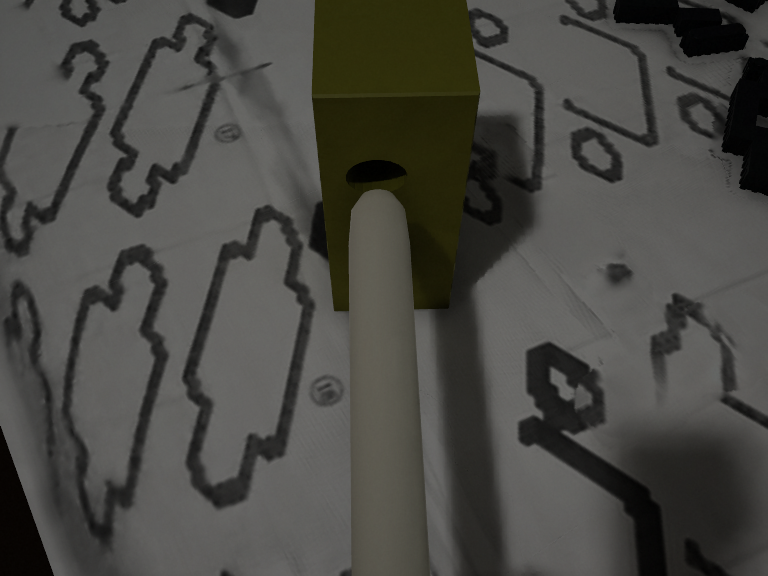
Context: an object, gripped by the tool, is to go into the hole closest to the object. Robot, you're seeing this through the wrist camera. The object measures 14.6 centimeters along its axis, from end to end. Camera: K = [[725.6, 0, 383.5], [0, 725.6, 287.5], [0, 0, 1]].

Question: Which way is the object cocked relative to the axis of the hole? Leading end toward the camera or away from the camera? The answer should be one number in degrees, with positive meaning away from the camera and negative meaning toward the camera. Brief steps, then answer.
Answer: If it were straight, the object would be seen about 49° from end-on
It's seen about 48° from end-on
Its back end leans 49 - 48 = 1° toward the camera, so its leading end points away from the camera
Final answer: 1

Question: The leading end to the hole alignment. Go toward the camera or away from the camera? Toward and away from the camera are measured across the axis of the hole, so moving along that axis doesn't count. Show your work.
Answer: Leading end at [377, 197], hole at [376, 177]
Gap along the axis ≈ 8.6 mm
Pushed straight in, it lands at [376, 167]
Its miss has a component of 9.9 px toward the camera
Scale that way ≈ 3.15 px/mm
Offset = 9.9 / 3.15 = 3.1 mm
Final answer: Away

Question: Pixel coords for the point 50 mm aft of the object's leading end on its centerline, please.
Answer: [385, 416]

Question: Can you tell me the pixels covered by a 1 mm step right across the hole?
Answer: 4.5
